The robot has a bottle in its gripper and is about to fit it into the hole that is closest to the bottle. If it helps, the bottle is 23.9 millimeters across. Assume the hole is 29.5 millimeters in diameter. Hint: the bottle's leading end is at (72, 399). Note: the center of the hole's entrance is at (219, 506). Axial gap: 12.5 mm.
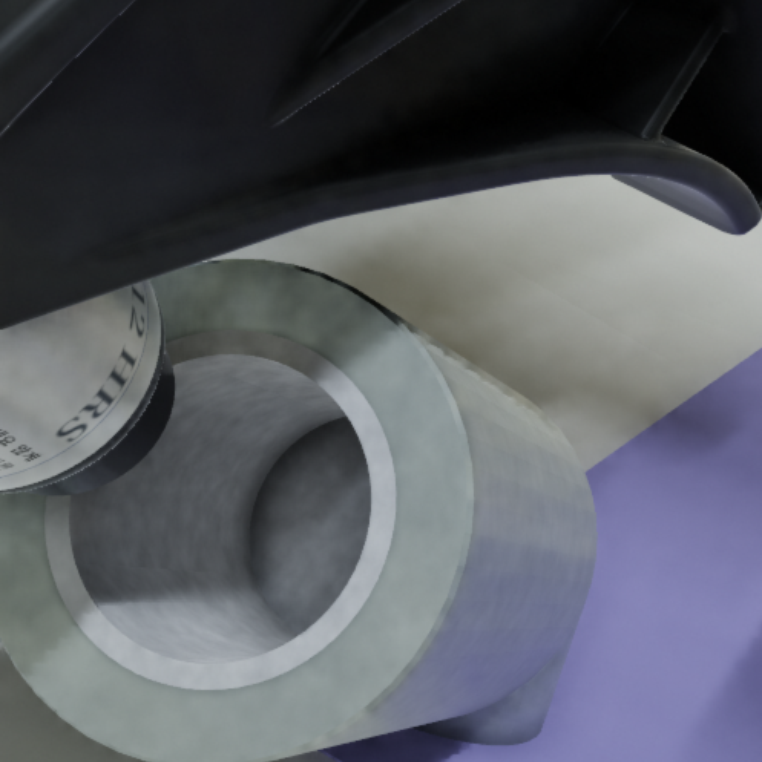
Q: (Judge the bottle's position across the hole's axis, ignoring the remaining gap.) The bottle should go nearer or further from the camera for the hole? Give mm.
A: Nearer, 9.5 mm.
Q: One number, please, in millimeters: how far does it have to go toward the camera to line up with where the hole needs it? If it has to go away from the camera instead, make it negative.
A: +9.5 mm
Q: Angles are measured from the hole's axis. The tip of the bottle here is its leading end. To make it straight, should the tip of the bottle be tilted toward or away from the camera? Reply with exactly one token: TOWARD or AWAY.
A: TOWARD
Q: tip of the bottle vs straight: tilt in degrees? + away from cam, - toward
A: +3°
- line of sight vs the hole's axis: 26°
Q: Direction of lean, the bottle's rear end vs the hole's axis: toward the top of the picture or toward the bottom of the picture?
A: up
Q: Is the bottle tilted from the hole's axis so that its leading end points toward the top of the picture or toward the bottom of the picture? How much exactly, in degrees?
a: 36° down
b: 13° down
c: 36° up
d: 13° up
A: b
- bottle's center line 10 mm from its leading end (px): (16, 355)
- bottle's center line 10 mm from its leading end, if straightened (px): (0, 379)
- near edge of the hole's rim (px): (366, 540)
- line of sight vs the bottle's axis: 32°
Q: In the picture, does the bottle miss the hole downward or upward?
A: It misses upward in the picture.
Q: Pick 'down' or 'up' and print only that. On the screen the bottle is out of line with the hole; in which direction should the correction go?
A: down
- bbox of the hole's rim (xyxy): [69, 354, 371, 663]
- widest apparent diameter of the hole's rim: 317 px
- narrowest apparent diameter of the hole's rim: 293 px
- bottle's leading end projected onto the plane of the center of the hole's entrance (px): (145, 419)
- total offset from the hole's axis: 11.5 mm
